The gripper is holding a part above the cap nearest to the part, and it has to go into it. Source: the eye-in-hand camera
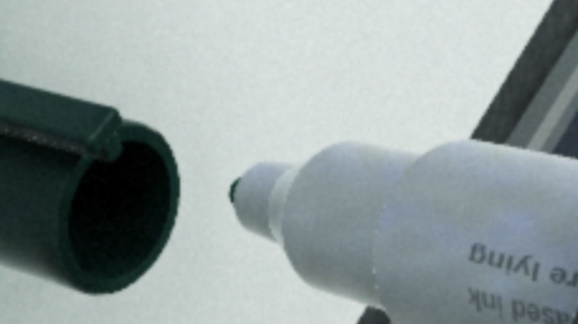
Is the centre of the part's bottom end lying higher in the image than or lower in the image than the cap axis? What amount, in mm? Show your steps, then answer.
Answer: Leading end at (238, 191), cap at (120, 209)
Gap along the axis ≈ 13.2 mm
Pushed straight in, it lands at (130, 163)
Its miss has a component of 47.2 px toward the top of the picture
Scale that way ≈ 10.29 px/mm
Offset = 47.2 / 10.29 = 4.6 mm
Final answer: Higher, 4.6 mm
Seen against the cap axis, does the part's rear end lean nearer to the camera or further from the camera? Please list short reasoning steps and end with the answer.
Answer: If it were straight, the part would be seen about 53° from end-on
It's seen about 37° from end-on
Its rear end leans 53 - 37 = 16° nearer to the camera, so its leading end points further from the camera
Final answer: Nearer
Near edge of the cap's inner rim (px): (71, 197)
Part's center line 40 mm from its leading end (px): (541, 264)
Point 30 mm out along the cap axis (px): (376, 279)
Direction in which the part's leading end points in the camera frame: [-0.76, -0.14, 0.63]
